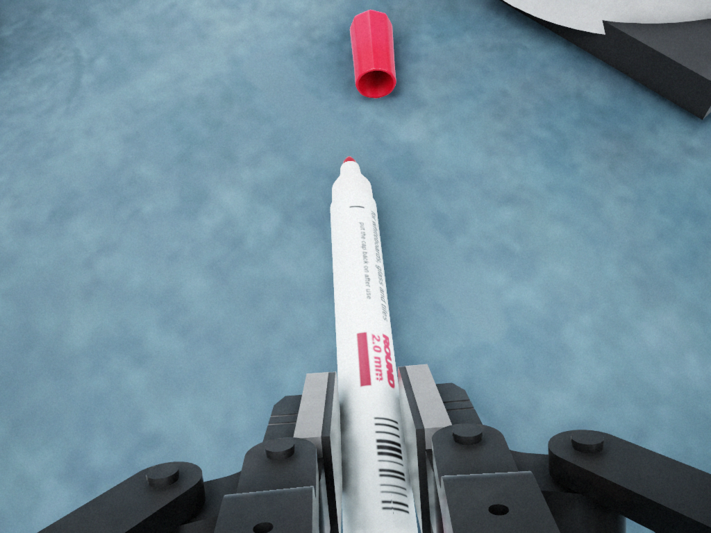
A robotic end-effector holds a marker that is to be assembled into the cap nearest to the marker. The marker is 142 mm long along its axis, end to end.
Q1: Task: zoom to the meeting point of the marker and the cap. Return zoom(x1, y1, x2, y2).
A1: zoom(150, 0, 430, 280)
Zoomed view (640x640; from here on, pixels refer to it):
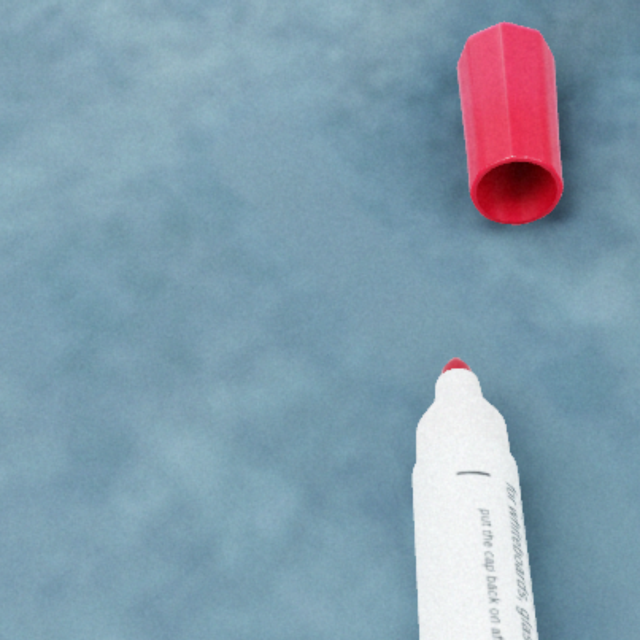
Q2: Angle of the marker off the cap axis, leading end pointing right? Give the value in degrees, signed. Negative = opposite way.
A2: -1
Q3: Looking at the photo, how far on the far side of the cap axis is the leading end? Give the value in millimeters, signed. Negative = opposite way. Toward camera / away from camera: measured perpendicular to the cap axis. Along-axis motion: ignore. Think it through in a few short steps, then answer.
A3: Leading end at (455,361), cap at (516,192)
Gap along the axis ≈ 38.6 mm
Pushed straight in, it lands at (445,176)
Its miss has a component of 21.3 px toward the camera
Scale that way ≈ 4.56 px/mm
Offset = 21.3 / 4.56 = 4.7 mm
Answer: -4.7
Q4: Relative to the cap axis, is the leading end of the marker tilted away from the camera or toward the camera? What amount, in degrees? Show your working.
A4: If it were straight, the marker would be seen about 50° from end-on
It's seen about 36° from end-on
Its rear end leans 50 - 36 = 14° toward the camera, so its leading end points away from the camera
Answer: away, 14 degrees
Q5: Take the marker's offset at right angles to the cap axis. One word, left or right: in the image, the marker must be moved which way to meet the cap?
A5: right
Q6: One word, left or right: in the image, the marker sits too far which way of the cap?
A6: left
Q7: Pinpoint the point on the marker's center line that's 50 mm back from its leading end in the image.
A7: (475,598)
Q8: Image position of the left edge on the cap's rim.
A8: (476,195)
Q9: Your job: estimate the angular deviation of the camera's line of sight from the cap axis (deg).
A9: 44 degrees
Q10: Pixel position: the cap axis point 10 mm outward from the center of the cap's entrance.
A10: (520,237)
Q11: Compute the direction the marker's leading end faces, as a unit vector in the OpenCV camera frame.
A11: [-0.06, -0.71, 0.70]
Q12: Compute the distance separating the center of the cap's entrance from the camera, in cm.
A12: 26.2 cm
